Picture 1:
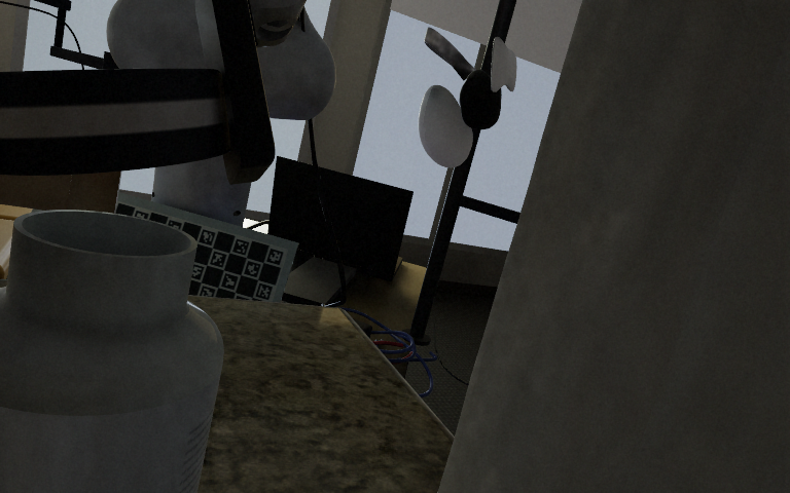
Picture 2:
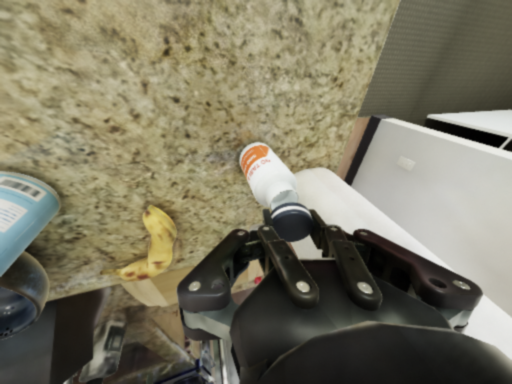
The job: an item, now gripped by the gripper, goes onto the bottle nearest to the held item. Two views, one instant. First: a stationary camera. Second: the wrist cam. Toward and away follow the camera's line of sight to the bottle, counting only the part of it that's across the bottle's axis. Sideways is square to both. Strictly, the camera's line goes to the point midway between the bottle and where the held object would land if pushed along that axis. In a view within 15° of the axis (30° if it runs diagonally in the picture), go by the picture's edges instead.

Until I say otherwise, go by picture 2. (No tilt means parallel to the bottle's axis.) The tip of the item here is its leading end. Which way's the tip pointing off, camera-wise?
Away from the camera.
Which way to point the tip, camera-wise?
Toward the camera.
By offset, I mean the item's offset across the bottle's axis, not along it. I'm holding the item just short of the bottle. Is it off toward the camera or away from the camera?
It's off away from the camera.
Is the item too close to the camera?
No.
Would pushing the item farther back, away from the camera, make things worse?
Yes
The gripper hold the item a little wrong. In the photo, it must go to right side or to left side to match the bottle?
Right side
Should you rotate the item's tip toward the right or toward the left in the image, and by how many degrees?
Toward the left, 14°
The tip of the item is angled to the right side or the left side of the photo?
It is angled to the right side.
